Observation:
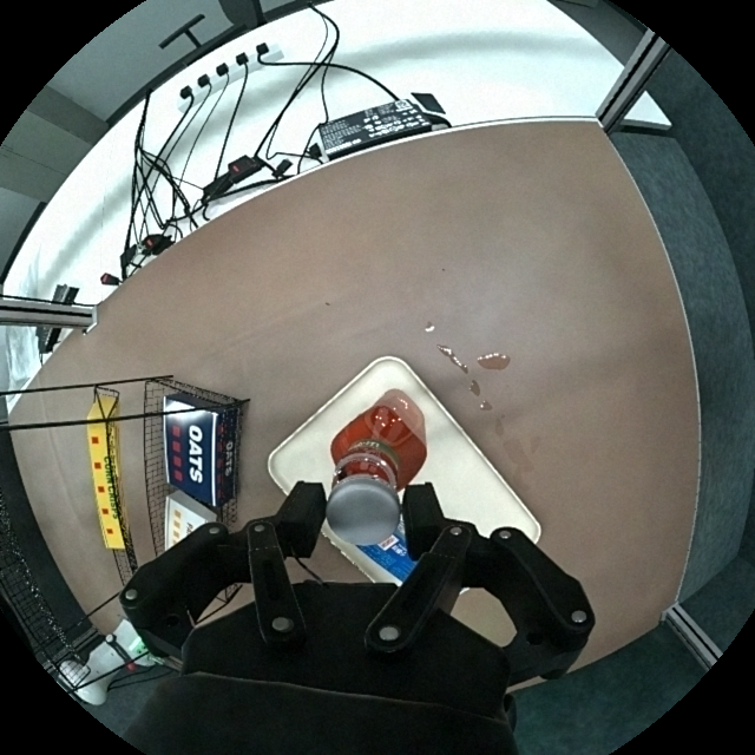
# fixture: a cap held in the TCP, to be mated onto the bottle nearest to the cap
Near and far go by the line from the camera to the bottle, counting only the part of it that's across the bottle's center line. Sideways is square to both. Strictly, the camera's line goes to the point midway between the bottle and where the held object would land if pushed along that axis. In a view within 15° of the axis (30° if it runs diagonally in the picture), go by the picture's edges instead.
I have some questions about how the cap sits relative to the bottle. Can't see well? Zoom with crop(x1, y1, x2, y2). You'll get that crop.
crop(310, 420, 430, 540)
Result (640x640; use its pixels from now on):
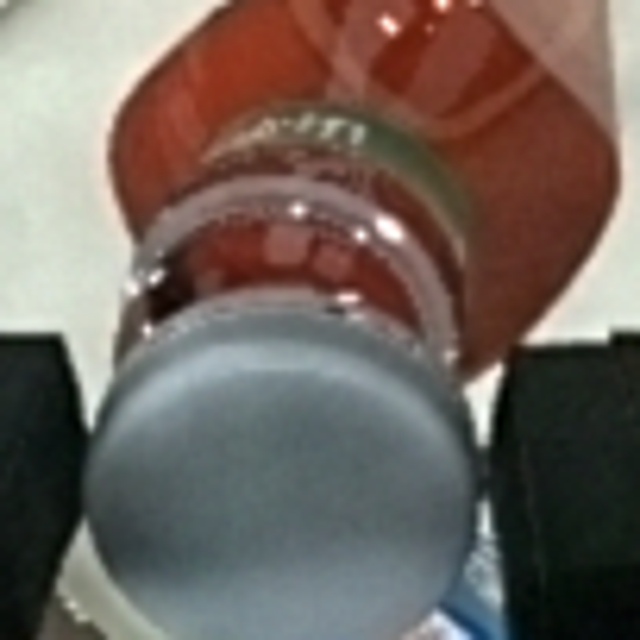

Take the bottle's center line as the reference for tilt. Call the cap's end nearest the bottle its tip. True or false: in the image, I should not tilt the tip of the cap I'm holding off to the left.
True

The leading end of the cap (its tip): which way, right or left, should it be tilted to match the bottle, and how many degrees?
Right, 7°
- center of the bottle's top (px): (262, 381)
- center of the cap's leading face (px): (286, 462)
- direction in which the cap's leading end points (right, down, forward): [0.02, -0.10, 1.00]
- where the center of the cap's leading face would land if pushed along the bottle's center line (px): (312, 395)
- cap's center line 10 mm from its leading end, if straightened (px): (268, 507)
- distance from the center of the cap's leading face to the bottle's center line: 5.8 mm
